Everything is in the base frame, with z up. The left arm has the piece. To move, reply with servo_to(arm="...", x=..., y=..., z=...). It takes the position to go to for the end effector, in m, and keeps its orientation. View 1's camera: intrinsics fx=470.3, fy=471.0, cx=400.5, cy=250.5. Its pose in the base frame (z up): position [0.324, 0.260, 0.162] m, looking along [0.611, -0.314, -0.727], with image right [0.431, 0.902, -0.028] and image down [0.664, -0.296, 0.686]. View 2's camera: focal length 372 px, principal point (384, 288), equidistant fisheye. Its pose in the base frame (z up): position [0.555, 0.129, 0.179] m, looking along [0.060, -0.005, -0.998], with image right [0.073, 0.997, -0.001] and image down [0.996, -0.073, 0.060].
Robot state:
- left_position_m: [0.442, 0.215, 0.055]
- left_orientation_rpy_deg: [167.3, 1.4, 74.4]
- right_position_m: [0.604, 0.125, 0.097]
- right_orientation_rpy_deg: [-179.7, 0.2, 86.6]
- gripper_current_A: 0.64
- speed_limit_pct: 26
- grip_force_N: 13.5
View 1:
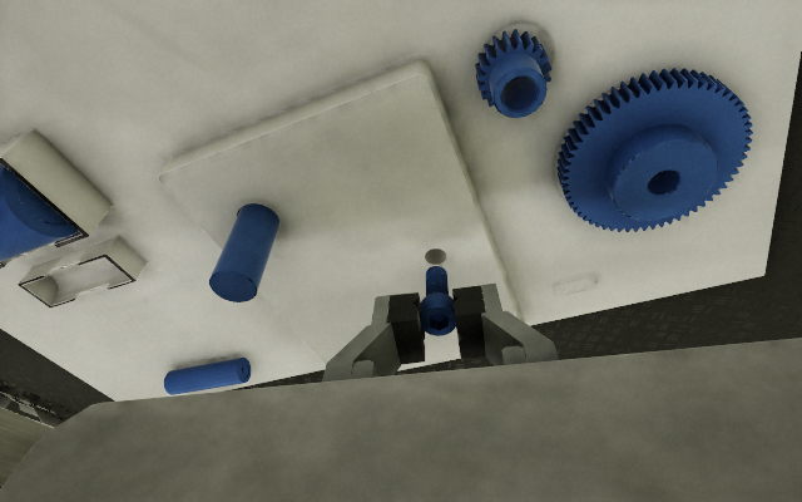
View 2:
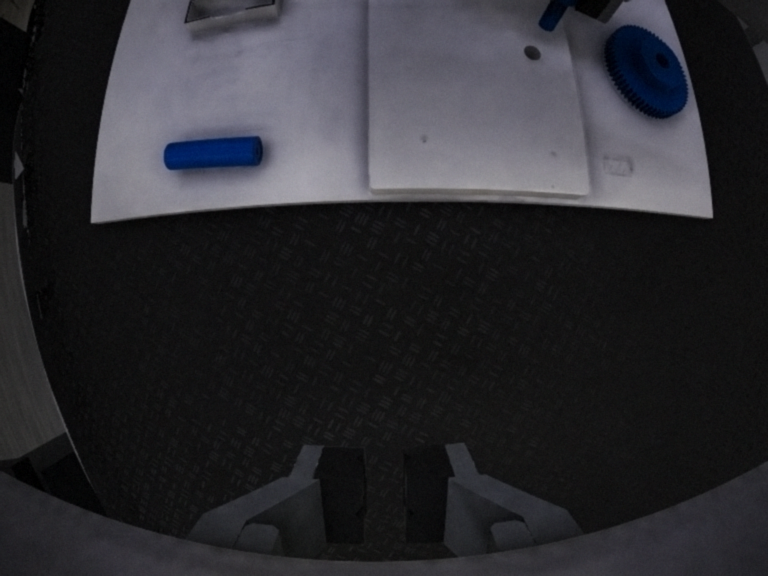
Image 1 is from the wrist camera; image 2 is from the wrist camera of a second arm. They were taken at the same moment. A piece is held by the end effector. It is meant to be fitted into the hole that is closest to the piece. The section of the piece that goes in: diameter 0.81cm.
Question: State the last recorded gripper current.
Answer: 0.64 A
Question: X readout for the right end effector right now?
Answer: 0.604 m
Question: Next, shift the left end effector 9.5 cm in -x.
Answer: servo_to(arm="left", x=0.347, y=0.215, z=0.055)
